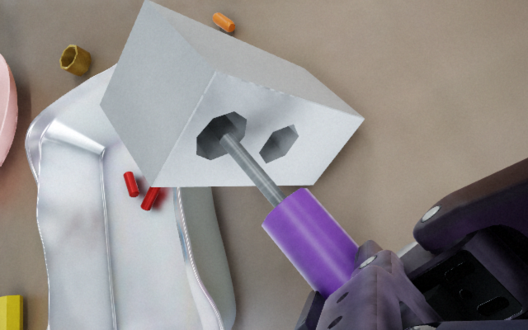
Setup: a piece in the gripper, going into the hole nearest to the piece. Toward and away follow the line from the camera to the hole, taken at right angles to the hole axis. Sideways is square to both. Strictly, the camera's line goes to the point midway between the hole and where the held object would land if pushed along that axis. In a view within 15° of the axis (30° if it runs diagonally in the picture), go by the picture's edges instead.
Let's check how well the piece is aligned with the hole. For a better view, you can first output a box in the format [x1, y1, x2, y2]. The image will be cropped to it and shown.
[180, 60, 400, 280]
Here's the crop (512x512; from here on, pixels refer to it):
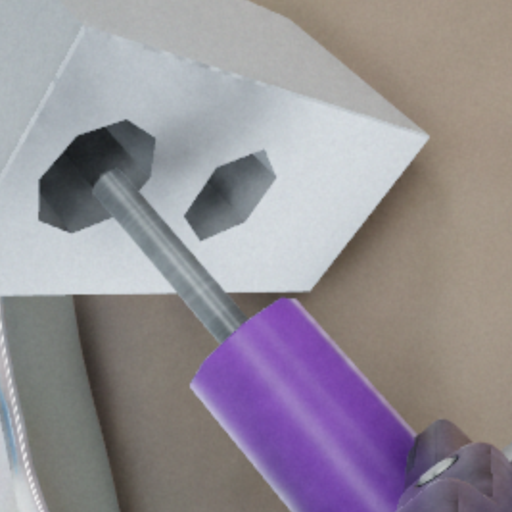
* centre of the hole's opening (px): [98, 178]
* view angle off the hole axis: 53°
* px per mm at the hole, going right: 5.9
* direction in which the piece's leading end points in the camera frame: [-0.63, -0.72, 0.29]
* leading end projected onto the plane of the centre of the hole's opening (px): [100, 174]
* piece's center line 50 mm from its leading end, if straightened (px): [292, 399]

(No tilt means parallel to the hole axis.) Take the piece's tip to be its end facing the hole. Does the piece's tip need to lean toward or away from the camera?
It needs to lean away from the camera.

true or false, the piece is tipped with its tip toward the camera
true
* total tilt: 12°
